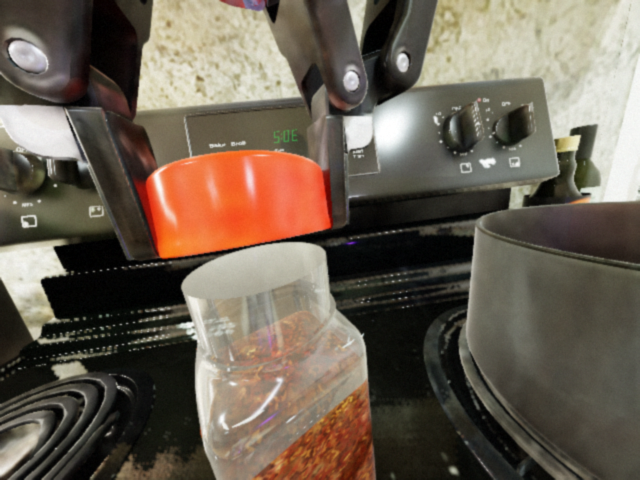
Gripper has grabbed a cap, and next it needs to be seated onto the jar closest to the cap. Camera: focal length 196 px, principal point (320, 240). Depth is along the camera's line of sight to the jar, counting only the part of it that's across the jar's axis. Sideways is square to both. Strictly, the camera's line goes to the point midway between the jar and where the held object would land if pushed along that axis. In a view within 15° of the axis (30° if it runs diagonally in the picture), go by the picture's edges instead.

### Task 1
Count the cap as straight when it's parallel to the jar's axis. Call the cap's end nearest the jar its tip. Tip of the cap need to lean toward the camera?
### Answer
No
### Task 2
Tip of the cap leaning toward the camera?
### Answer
Yes
